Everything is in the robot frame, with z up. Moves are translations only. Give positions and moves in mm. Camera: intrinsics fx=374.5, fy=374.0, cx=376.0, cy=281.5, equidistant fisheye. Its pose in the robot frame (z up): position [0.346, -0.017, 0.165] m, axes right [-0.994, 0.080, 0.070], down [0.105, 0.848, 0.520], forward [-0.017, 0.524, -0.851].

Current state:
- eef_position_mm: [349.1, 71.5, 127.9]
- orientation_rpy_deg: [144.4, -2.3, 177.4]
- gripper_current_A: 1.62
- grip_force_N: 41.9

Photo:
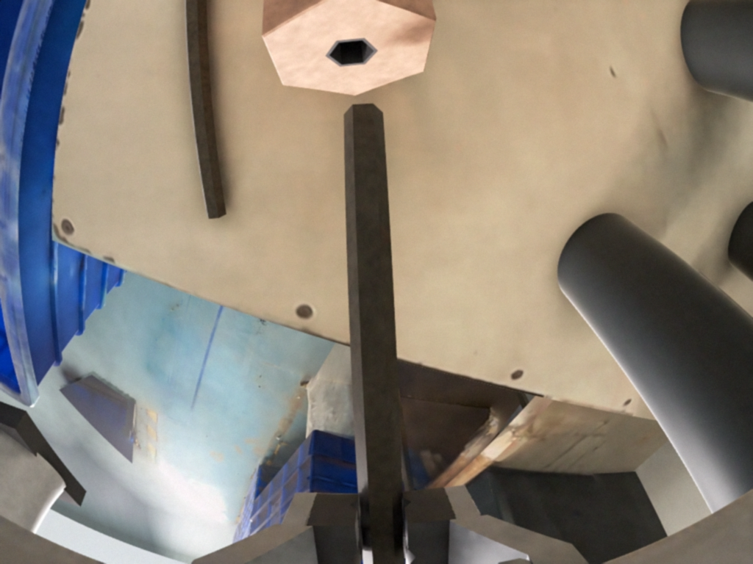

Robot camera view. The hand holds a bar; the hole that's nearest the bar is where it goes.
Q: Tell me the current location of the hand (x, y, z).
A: [349.1, 71.5, 127.9]
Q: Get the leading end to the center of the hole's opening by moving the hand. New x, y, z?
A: [350.6, 54.8, 122.7]
